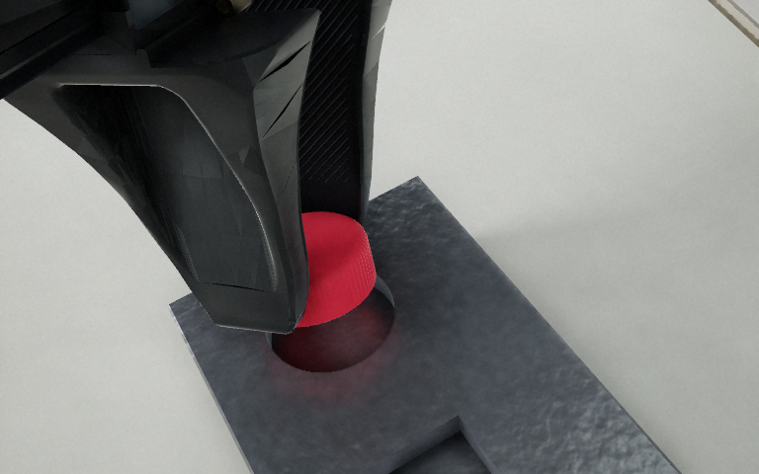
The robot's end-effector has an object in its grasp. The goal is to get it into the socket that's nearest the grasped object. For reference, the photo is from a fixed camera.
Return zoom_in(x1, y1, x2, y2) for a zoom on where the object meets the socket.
zoom_in(190, 160, 480, 450)
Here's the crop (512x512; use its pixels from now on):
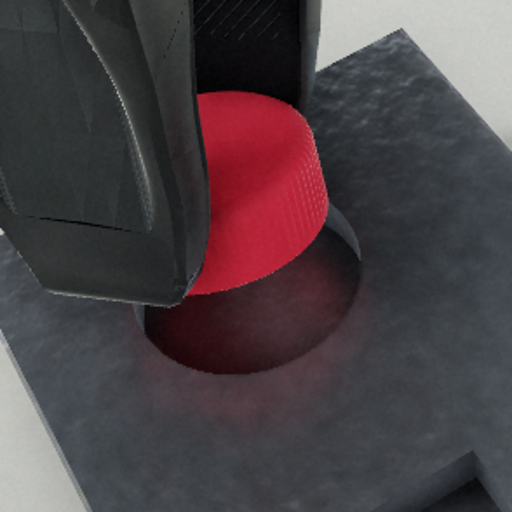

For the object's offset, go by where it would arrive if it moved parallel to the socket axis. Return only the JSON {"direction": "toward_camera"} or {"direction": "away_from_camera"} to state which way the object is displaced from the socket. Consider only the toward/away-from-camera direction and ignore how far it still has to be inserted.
{"direction": "away_from_camera"}

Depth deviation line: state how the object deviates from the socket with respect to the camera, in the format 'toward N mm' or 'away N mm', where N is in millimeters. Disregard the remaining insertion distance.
away 4.9 mm

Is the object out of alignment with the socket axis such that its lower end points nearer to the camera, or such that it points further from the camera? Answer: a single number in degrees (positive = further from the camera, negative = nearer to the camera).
-17

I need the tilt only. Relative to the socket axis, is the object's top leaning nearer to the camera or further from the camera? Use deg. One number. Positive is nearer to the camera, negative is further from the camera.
-17

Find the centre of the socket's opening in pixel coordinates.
[245, 273]

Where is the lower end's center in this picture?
[215, 221]

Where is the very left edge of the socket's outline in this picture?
[134, 310]

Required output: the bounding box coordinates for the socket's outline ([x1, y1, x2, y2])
[131, 181, 361, 374]

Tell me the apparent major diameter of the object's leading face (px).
231 px

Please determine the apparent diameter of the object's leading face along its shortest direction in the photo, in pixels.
130 px

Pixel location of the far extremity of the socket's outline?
[217, 188]

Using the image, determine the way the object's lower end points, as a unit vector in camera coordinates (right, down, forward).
[0.18, 0.82, 0.54]

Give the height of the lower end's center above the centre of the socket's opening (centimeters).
0.62 cm

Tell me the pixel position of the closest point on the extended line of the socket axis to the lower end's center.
[236, 246]

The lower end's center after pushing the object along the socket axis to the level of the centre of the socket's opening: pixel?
[224, 248]
